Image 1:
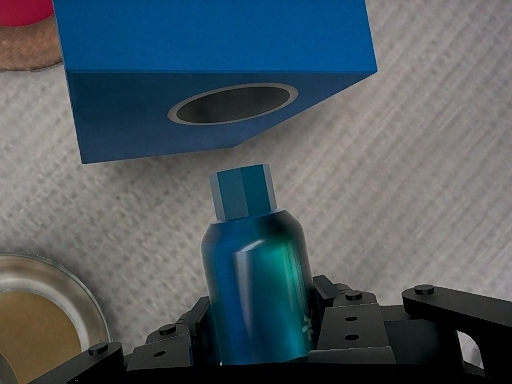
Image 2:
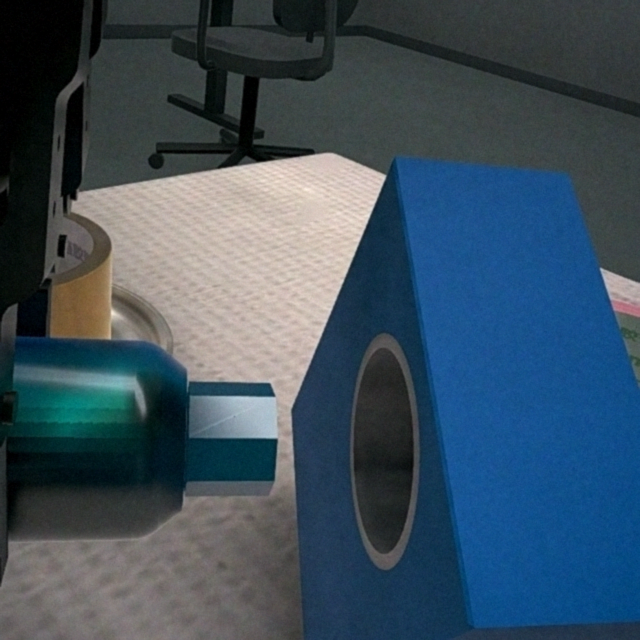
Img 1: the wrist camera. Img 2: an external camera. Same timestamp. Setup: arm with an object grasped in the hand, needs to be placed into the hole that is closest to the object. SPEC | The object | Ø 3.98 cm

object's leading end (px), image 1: (239, 169)
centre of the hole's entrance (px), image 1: (233, 107)
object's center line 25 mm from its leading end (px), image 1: (251, 234)
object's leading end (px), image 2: (269, 438)
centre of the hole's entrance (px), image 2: (379, 448)
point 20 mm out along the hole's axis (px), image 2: (288, 447)
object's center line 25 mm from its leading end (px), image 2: (148, 437)
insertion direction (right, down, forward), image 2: [0.98, 0.05, 0.21]
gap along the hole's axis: 2.37 cm
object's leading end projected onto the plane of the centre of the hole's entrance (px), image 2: (377, 440)
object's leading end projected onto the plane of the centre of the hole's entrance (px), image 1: (227, 108)
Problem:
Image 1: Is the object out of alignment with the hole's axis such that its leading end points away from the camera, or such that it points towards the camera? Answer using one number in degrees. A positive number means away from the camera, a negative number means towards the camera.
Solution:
-1
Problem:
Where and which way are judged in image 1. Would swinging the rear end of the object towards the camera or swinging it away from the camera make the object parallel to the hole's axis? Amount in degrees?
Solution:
1 deg towards
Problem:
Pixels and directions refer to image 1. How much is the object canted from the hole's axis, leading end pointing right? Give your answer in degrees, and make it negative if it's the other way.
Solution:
0
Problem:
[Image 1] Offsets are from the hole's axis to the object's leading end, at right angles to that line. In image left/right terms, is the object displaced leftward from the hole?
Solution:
Yes
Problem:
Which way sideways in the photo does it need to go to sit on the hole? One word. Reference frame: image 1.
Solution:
right
